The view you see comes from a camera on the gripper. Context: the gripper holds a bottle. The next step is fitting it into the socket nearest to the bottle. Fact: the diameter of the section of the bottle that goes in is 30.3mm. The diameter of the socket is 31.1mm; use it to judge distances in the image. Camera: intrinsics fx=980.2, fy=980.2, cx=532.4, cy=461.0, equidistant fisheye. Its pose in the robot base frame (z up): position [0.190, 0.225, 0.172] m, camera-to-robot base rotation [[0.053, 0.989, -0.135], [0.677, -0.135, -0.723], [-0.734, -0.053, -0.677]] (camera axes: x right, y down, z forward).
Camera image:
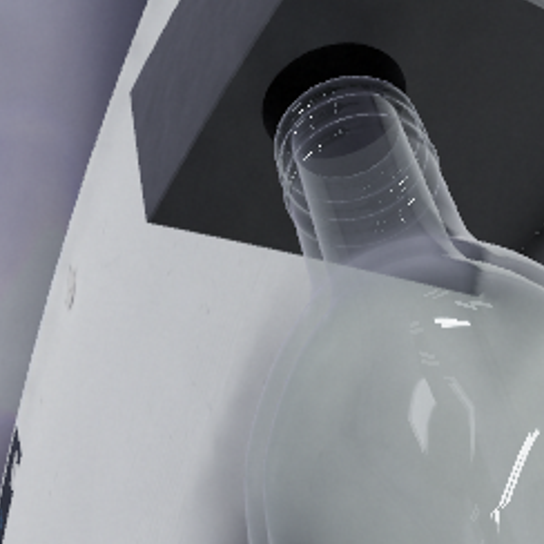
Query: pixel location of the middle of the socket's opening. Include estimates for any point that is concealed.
[334, 103]
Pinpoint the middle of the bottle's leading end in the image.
[345, 133]
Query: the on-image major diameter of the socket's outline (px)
149 px
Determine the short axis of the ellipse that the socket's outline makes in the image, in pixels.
110 px
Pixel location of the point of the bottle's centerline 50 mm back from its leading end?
[405, 304]
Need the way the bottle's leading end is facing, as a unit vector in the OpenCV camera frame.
[-0.33, -0.80, 0.51]
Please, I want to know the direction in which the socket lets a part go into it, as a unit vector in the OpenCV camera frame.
[-0.34, -0.83, 0.44]
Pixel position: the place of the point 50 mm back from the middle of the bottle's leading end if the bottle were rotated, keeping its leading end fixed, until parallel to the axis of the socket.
[411, 317]
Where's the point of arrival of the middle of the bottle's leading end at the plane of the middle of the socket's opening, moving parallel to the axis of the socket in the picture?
[334, 102]
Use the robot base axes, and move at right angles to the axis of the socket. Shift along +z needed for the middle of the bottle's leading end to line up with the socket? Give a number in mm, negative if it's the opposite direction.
0
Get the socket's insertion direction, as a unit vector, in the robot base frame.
[-0.90, -0.44, 0.00]
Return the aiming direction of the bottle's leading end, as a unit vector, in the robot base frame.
[-0.87, -0.48, -0.06]
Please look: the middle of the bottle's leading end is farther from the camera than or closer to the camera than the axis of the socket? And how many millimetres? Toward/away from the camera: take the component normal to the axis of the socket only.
0 mm
